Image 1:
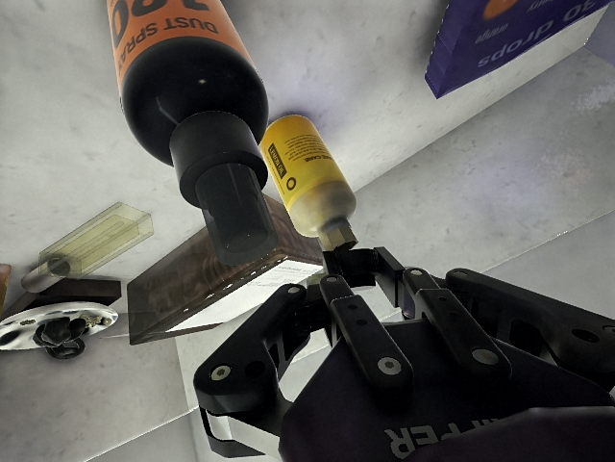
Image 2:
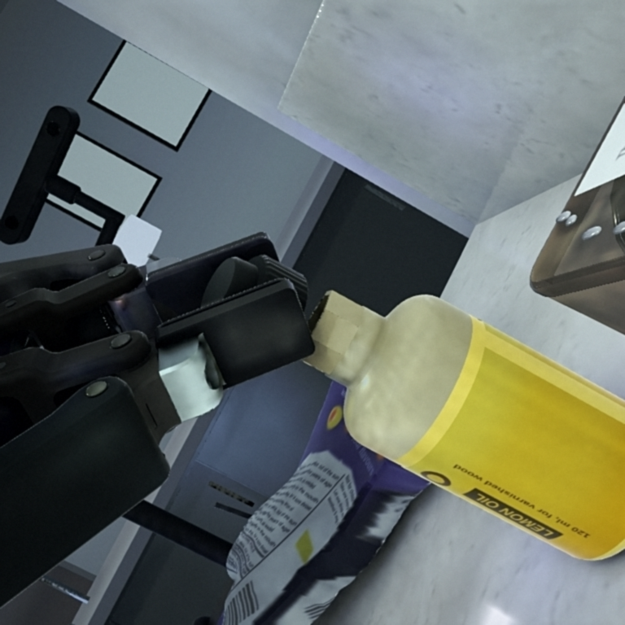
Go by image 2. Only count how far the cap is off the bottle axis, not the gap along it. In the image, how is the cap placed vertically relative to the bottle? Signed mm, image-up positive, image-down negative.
-2.9 mm
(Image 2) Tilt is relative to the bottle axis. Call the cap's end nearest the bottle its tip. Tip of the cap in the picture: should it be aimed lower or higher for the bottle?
lower
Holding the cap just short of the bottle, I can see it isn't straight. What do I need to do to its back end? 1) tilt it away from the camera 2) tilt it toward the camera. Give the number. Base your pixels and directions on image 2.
1
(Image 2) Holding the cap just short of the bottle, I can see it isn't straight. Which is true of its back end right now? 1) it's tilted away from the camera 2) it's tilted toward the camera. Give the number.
2
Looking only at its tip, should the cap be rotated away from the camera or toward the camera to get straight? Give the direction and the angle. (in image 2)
Toward the camera, 18°
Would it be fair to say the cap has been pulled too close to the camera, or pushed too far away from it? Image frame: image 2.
pushed
